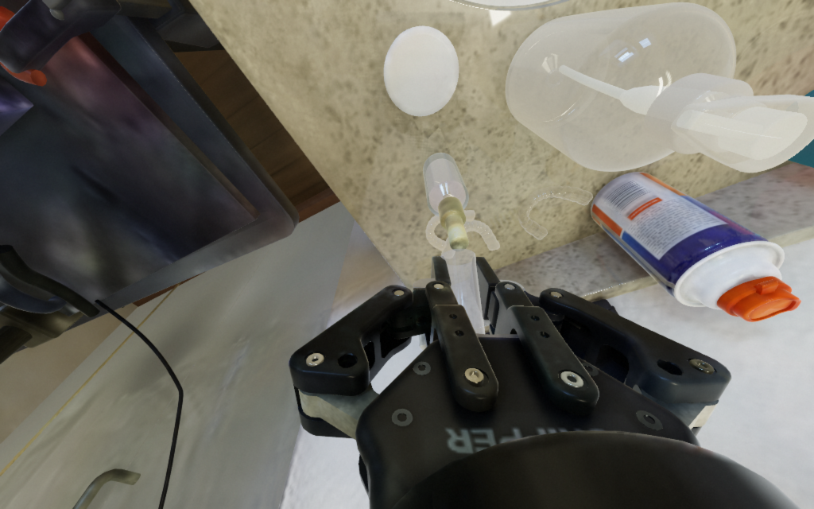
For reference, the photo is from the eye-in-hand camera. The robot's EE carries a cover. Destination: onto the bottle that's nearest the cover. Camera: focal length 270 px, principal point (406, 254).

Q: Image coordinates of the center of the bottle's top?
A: (459, 244)
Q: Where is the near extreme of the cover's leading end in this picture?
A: (454, 248)
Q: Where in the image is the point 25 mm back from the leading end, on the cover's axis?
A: (461, 295)
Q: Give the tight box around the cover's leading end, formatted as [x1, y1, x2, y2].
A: [440, 248, 475, 265]
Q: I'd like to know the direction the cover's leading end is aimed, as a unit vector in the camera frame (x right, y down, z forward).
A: [0.01, -0.87, 0.50]
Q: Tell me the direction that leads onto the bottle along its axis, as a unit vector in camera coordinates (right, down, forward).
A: [0.00, -0.62, 0.78]
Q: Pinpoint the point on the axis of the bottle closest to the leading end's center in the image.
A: (462, 253)
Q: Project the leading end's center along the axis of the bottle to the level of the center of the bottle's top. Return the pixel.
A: (455, 248)
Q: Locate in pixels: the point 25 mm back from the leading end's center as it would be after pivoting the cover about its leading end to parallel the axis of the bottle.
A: (464, 286)
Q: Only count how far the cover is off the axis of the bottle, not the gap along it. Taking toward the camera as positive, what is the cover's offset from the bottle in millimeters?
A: -2.0 mm
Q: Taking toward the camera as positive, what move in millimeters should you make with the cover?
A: 2.0 mm
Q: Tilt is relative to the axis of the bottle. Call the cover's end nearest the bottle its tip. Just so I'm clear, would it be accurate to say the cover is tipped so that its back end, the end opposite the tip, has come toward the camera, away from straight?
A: No
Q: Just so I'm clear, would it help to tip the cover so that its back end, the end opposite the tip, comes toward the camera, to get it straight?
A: Yes
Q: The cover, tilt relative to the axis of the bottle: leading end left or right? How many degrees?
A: right, 7°
